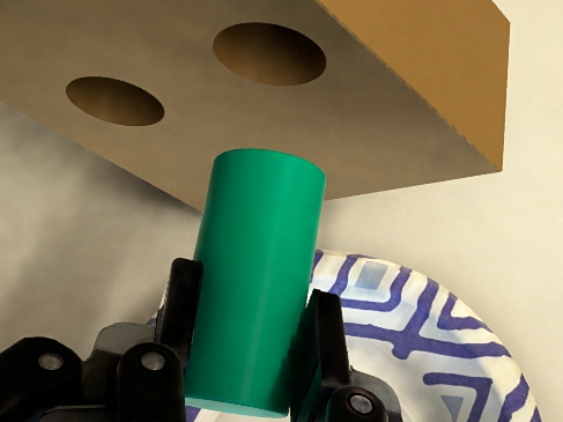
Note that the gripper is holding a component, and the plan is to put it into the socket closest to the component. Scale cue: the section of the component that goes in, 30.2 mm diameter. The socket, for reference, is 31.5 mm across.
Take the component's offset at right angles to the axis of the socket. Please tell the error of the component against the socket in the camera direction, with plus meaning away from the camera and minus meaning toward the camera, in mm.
+3 mm
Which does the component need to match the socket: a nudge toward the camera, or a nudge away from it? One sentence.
It needs a nudge toward the camera.
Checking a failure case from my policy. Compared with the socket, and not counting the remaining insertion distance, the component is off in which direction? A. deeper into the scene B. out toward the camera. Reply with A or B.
A
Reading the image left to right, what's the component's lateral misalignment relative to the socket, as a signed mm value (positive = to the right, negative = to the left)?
+6 mm
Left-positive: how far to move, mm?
6 mm
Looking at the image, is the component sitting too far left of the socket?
No
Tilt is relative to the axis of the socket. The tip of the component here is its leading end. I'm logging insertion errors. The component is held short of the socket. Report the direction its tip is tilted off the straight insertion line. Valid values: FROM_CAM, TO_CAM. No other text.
TO_CAM
